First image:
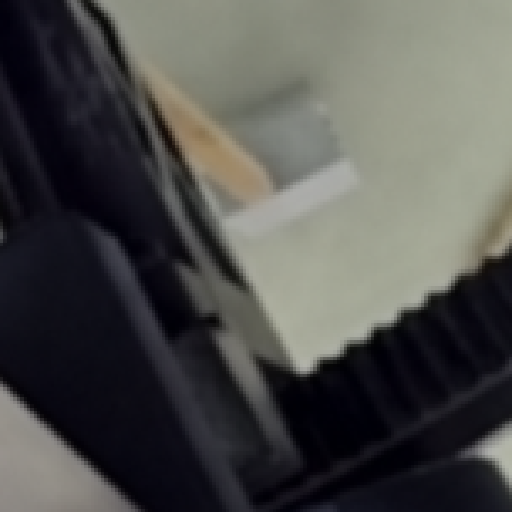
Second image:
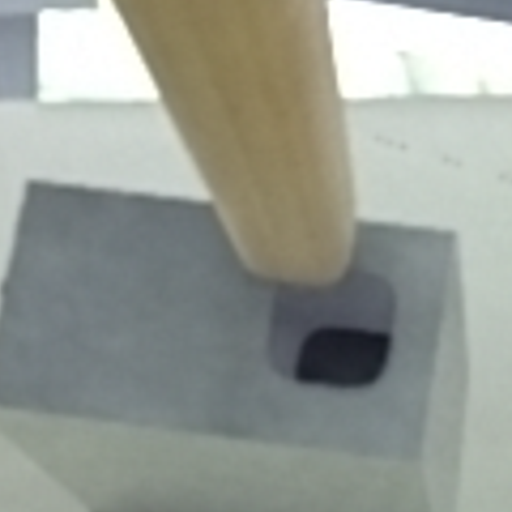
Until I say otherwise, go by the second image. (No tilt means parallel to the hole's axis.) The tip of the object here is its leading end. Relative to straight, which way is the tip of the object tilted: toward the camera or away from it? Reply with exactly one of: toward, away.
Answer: away
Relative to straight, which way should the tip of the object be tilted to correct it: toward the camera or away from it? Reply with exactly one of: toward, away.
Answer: toward
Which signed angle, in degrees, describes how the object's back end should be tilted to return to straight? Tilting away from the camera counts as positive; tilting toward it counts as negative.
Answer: +10.1°
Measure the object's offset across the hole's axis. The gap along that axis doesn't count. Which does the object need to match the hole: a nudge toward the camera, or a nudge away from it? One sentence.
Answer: It needs a nudge toward the camera.
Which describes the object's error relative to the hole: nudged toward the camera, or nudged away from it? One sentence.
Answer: It's nudged away from the camera.
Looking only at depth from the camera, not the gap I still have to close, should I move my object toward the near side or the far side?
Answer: Toward the near side.
